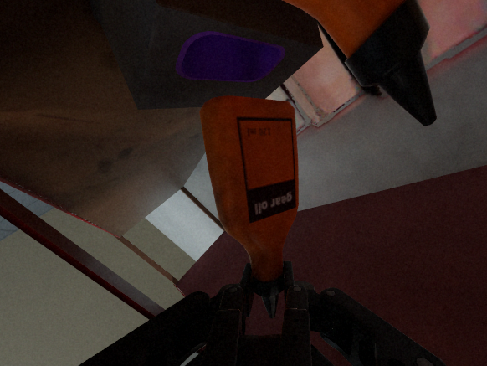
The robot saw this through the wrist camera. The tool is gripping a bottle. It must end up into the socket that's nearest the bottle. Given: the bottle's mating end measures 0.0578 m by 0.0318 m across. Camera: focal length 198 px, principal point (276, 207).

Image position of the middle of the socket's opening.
(235, 62)

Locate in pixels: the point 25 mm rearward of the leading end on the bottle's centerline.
(254, 147)

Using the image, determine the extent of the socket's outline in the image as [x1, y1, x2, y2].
[181, 34, 281, 80]

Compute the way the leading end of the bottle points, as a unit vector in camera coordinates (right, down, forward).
[-0.08, -0.95, -0.30]

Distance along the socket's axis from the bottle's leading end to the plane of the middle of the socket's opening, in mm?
23.2 mm

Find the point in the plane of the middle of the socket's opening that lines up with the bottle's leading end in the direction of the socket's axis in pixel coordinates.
(235, 62)

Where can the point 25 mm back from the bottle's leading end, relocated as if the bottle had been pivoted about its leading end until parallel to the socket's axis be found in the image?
(263, 145)

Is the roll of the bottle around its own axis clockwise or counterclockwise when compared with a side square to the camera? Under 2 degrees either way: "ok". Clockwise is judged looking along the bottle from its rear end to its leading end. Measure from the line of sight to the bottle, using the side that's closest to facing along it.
clockwise

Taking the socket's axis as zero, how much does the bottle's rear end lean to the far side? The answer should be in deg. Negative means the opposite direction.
8.5

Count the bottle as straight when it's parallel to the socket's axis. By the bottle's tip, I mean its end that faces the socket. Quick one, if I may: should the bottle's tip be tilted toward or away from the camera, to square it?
Away

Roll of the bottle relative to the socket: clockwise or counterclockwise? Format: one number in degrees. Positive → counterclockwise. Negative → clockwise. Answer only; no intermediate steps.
3.1

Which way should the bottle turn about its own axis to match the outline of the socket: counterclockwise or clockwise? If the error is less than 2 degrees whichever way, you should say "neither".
clockwise

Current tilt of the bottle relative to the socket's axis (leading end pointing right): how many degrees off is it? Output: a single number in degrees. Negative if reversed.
14.4

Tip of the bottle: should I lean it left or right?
Left.
